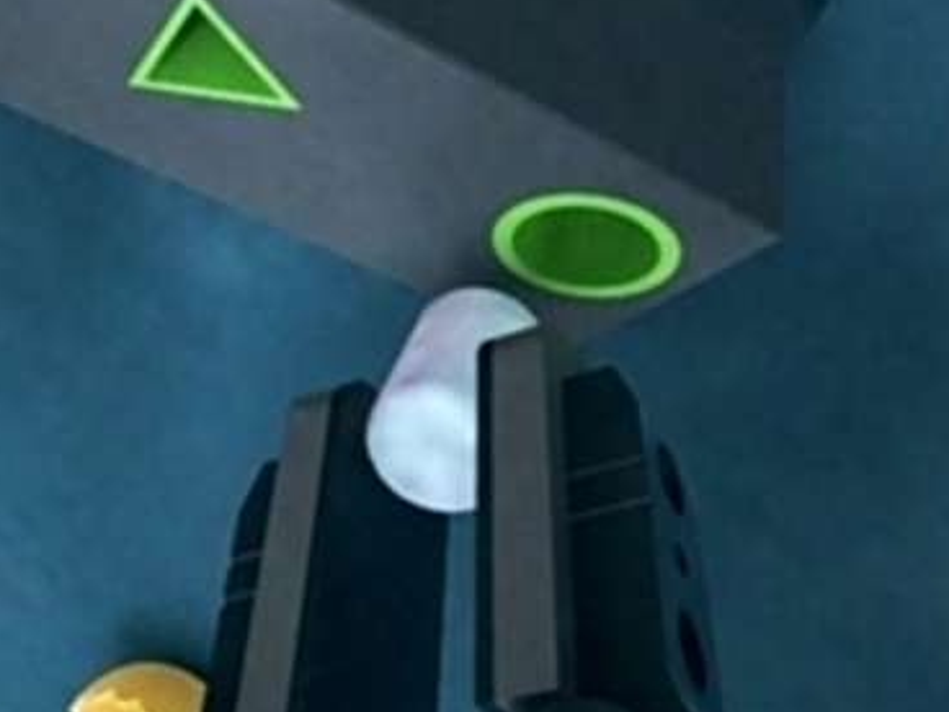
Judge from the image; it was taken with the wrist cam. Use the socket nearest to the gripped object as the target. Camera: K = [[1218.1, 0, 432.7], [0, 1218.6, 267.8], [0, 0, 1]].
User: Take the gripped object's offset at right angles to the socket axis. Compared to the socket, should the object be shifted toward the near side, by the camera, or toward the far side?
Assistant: Toward the near side, 10.3 mm.

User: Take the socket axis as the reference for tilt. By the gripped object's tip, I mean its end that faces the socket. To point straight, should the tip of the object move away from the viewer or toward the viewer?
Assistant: toward

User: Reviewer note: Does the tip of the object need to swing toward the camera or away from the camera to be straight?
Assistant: The tip needs to swing 31° toward the camera.

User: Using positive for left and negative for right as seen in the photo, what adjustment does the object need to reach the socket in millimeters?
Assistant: -9.5 mm

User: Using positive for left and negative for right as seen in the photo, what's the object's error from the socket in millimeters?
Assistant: +9.5 mm

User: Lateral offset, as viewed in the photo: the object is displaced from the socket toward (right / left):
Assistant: Left

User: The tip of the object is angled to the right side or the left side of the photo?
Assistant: It is angled to the right side.

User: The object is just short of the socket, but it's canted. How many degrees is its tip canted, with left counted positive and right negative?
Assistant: -5°
